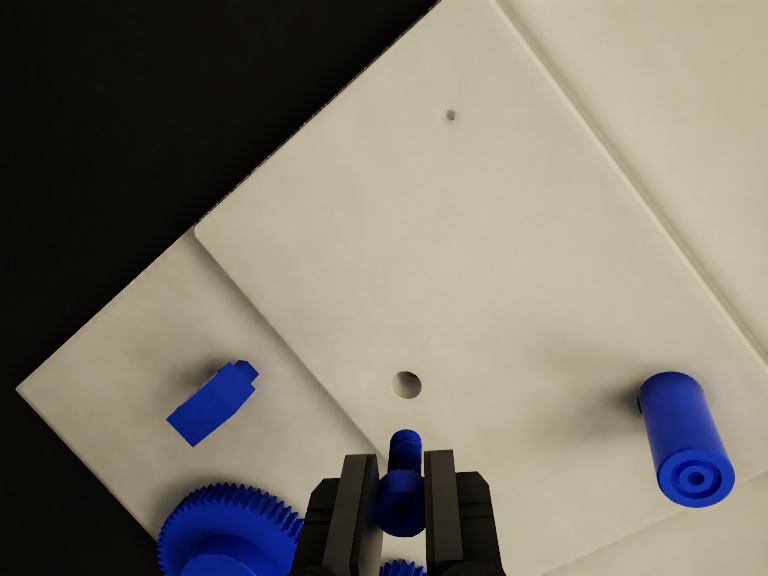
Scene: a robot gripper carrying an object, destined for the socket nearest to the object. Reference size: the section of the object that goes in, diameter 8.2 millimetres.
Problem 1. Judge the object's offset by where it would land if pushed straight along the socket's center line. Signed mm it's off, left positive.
-5.9 mm
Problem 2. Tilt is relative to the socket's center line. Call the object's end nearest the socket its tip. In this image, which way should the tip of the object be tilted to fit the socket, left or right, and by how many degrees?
Right, 10 degrees
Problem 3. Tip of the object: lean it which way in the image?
Right
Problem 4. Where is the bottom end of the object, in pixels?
(406,442)
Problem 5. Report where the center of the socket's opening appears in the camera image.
(406,385)
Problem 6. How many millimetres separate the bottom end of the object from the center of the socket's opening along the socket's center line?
26.9 mm
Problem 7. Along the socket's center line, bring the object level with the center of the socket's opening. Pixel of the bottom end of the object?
(424,393)
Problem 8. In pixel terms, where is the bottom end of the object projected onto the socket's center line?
(385,433)
